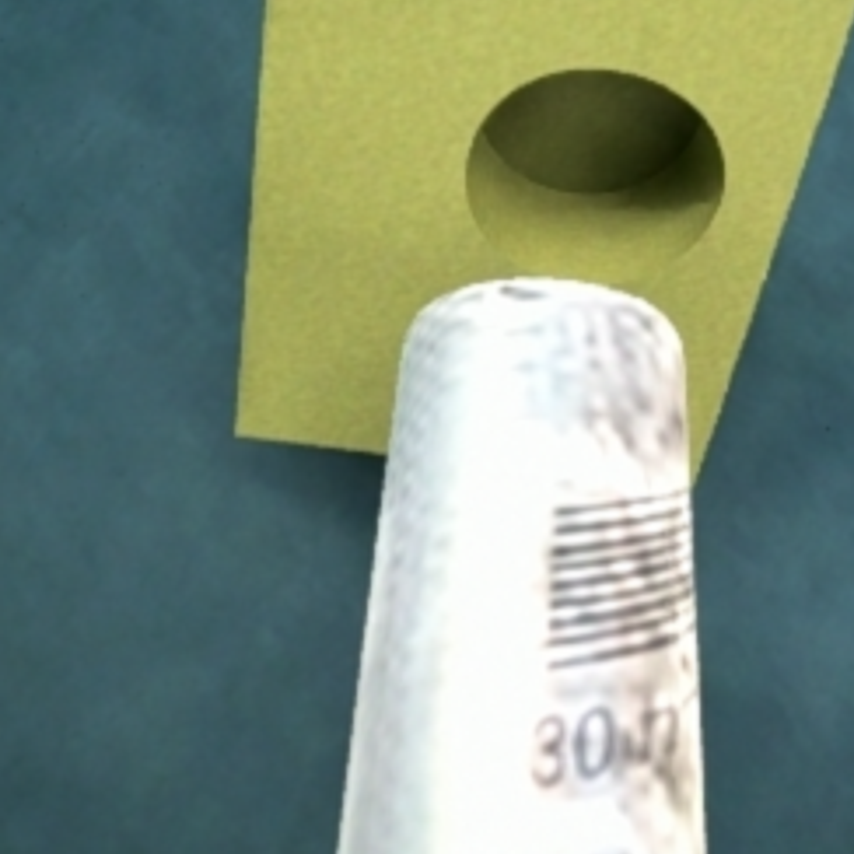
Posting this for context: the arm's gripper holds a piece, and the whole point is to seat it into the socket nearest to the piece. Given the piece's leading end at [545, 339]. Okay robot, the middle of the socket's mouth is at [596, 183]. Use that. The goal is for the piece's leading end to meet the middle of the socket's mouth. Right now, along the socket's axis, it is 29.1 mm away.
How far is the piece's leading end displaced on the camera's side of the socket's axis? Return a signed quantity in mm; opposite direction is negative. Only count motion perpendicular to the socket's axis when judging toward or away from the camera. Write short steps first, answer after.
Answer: Leading end at [545, 339], socket at [596, 183]
Gap along the axis ≈ 29.1 mm
Pushed straight in, it lands at [546, 217]
Its miss has a component of 33.2 px farther from the camera
Scale that way ≈ 5.8 px/mm
Offset = 33.2 / 5.8 = 5.7 mm
=> -5.7
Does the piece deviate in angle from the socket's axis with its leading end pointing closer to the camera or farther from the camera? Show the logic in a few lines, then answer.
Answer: If it were straight, the piece would be seen about 38° from end-on
It's seen about 63° from end-on
Its back end leans 63 - 38 = 25° farther from the camera, so its leading end points closer to the camera
=> Closer
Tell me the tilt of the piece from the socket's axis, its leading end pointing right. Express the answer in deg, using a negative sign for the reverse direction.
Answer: 3
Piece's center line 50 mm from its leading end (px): [526, 761]
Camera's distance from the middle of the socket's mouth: 17.7 cm
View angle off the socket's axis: 31 deg
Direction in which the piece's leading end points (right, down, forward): [-0.01, -0.85, 0.53]
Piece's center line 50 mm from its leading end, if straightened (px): [541, 670]
